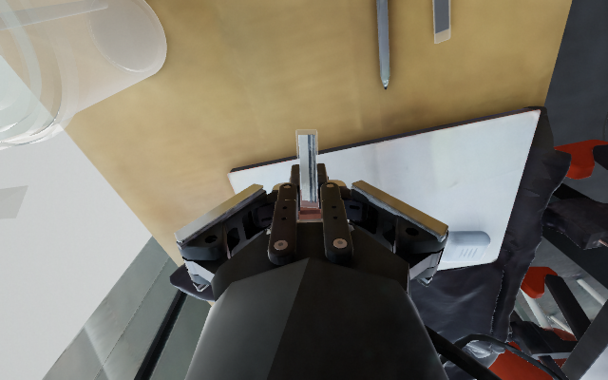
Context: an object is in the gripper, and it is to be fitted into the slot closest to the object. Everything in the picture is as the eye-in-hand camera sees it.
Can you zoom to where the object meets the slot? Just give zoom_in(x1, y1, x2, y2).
zoom_in(260, 130, 360, 230)
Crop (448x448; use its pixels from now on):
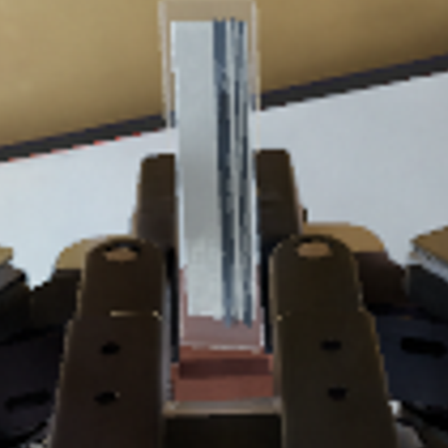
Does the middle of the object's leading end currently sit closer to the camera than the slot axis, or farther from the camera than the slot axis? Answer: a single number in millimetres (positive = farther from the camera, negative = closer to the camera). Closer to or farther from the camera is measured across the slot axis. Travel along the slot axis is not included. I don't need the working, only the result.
2
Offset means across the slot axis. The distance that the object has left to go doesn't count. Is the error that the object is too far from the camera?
Yes
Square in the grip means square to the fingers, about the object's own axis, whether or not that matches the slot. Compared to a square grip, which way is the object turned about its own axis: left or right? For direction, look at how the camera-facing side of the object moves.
Left
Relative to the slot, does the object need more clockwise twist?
No.
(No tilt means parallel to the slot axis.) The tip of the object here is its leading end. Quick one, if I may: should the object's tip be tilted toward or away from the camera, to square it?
Away
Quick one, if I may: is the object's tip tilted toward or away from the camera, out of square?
Toward
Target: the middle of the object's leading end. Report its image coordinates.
(222, 344)
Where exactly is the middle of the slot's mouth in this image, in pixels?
(224, 368)
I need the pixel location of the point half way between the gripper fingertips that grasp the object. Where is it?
(216, 203)
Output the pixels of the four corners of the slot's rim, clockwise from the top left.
(177, 360), (269, 357), (271, 376), (177, 379)
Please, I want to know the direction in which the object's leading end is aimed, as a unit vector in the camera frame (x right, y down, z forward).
[0.05, 0.90, 0.43]
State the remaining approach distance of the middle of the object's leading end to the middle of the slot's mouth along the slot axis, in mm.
4 mm
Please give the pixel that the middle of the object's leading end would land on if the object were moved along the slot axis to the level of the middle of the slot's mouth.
(222, 361)
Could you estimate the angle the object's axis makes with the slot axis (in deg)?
7°
